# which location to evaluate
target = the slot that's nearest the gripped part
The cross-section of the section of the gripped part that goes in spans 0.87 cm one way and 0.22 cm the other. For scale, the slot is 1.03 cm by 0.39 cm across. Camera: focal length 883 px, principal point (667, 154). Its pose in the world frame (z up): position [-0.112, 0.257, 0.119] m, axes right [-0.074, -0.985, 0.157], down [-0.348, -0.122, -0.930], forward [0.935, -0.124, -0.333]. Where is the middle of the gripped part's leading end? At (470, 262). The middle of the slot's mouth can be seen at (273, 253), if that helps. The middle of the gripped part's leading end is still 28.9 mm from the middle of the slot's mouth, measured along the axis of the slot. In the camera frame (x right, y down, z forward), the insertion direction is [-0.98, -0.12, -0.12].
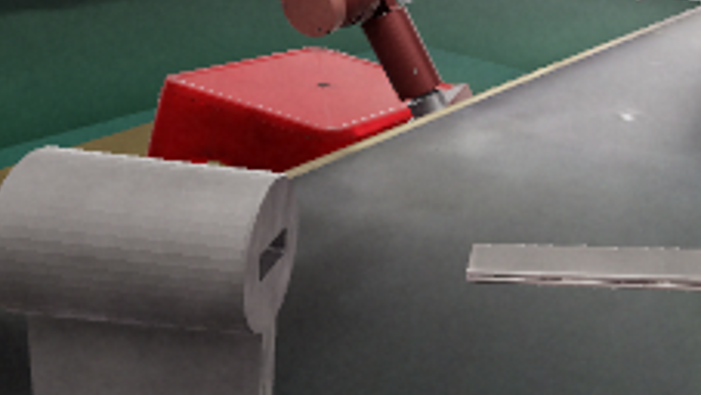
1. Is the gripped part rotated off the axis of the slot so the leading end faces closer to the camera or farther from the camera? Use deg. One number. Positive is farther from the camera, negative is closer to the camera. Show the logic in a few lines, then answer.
If it were straight, the gripped part would be seen about 85° from end-on
It's seen about 84° from end-on
Its rear end leans 85 - 84 = 1° closer to the camera, so its leading end points farther from the camera
=> 1

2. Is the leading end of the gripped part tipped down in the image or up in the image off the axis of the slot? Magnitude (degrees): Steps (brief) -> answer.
Leading end at (470, 262)
30 mm back along its center line: (665, 269)
If it were straight, that would be at (663, 282)
The difference has a component of 13.2 px up in the image
At about 6.44 px/mm, that's 13.2 / 6.44 = 2.0 mm
Its rear end leans asin(2.0 / 30) = 4° that way, so its leading end points down in the image
=> 4° down

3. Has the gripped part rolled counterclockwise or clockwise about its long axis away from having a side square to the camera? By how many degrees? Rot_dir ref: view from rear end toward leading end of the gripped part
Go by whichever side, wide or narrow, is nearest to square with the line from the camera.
32° counterclockwise

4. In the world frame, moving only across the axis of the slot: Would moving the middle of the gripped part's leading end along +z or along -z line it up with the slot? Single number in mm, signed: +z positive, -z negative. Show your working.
Move down in the image ≈ 1.7 mm, along [-0.47, 0.00, -0.88]
Move farther from the camera ≈ 0.9 mm, along [0.88, 0.00, -0.47]
z: 1.7 × -0.88 + 0.9 × -0.47 = -1.9 mm
=> -1.9

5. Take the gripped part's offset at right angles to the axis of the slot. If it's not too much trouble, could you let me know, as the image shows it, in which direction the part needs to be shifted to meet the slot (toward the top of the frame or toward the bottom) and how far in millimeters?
Toward the bottom of the frame, 1.7 mm

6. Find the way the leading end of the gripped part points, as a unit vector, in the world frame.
[0.00, 1.00, -0.08]

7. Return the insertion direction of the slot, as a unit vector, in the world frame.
[0.00, 1.00, 0.00]

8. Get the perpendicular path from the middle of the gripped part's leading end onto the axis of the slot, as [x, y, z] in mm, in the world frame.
[0.0, 0.0, -2.0]

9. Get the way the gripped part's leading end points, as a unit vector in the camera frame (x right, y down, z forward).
[-0.99, -0.05, -0.10]

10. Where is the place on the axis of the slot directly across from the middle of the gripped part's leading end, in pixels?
(469, 273)

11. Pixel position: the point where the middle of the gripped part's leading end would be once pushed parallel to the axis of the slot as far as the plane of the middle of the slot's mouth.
(273, 241)

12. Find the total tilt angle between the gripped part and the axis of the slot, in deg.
4
